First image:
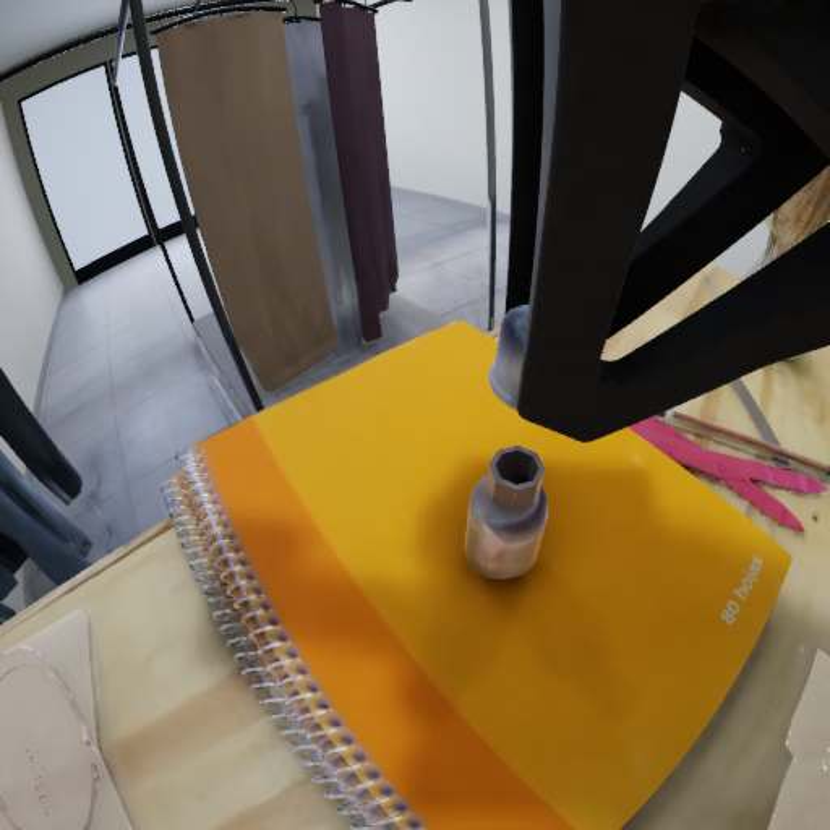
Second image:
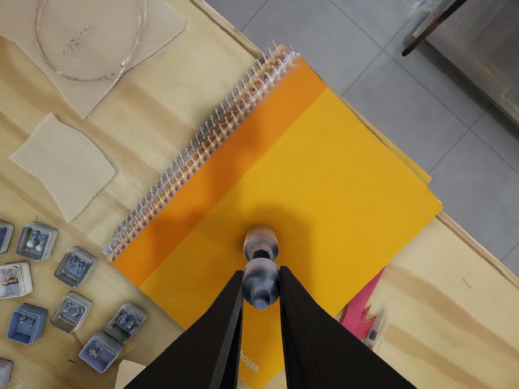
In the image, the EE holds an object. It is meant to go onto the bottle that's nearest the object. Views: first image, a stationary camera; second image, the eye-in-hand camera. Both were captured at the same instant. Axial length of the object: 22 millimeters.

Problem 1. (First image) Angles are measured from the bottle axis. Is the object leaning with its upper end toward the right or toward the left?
Its upper end is leaning toward the right.
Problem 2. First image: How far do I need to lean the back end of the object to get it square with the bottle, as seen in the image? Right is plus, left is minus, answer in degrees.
-5°
